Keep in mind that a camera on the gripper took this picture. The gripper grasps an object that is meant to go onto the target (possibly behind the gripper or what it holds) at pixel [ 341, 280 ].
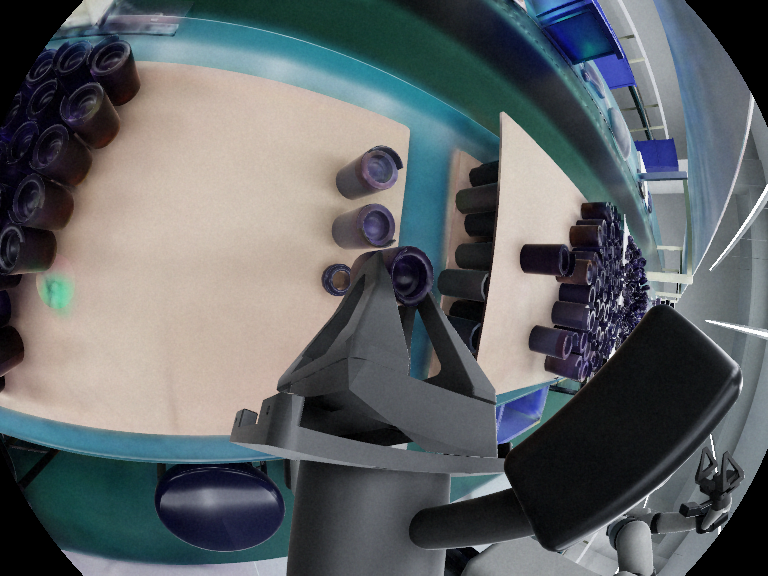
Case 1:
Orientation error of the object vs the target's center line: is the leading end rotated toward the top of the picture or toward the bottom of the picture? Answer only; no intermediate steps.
Down
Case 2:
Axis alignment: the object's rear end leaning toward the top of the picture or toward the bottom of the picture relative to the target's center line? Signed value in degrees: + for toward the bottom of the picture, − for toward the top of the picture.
-2
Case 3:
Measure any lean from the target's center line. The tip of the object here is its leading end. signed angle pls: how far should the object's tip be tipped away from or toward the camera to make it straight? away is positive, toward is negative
-5°
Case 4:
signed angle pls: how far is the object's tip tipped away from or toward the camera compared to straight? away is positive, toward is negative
+5°
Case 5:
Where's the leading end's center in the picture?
(372, 276)
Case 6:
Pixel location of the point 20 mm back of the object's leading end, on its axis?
(387, 276)
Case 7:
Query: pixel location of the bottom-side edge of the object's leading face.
(369, 300)
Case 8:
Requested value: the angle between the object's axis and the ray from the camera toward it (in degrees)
26
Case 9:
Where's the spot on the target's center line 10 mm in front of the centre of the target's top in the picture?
(347, 281)
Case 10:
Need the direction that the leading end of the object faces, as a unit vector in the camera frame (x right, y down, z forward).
[-0.47, -0.04, 0.88]
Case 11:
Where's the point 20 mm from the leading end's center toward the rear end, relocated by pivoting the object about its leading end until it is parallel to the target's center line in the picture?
(389, 277)
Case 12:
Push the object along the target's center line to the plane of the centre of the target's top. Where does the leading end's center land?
(344, 273)
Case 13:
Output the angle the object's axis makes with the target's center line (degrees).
5
